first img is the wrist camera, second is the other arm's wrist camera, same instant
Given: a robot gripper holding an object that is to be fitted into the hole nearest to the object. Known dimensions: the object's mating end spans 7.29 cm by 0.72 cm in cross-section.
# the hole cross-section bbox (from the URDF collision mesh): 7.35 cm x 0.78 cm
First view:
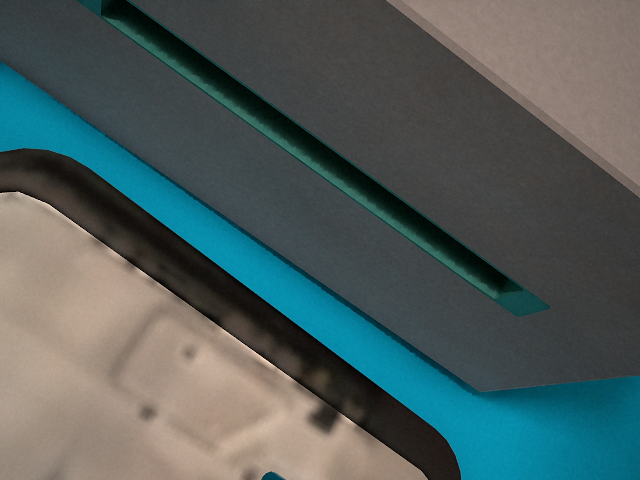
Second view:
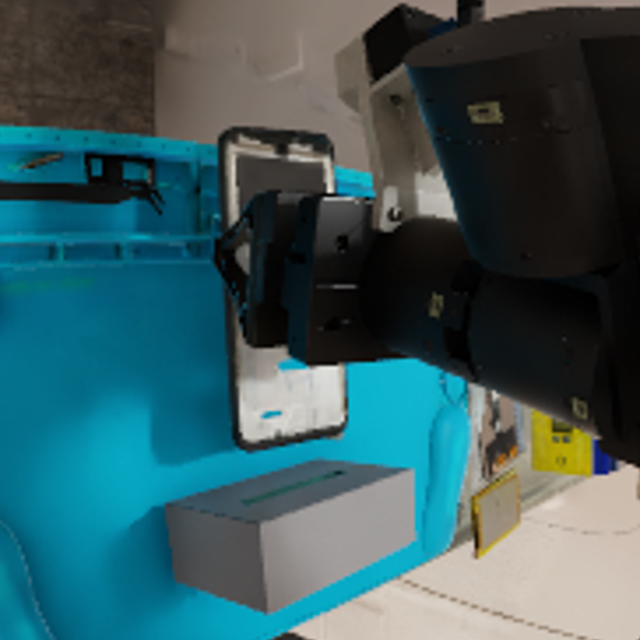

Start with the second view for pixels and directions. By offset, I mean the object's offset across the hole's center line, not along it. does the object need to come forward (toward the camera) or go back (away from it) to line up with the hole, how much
back, 7.7 mm
